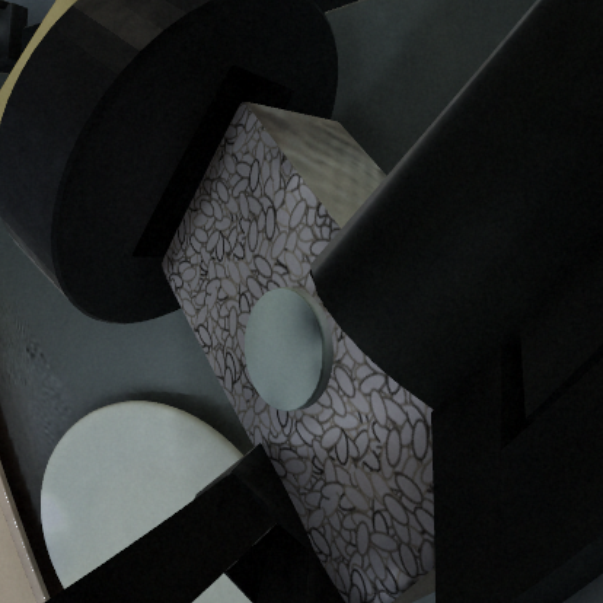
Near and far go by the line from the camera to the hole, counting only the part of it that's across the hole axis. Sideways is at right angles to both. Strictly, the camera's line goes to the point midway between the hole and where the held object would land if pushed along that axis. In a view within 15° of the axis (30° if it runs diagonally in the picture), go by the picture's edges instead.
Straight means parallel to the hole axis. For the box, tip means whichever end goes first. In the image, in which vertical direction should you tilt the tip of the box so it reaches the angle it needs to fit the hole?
Down
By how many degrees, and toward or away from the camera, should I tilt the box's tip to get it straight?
15 degrees, toward the camera.
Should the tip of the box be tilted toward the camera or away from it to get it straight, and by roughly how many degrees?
Toward the camera, 15°
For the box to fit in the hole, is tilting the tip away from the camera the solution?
No
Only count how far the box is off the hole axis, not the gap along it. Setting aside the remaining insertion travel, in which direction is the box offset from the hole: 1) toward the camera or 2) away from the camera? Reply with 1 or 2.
2
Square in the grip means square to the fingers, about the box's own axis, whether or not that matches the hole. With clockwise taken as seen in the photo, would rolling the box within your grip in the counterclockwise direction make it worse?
Yes
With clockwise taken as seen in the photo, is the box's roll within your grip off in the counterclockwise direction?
Yes
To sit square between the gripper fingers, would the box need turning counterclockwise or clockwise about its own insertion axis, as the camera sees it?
Clockwise
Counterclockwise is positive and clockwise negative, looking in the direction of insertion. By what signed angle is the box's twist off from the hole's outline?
+12°
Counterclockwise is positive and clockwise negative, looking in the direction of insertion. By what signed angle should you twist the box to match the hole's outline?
-12°
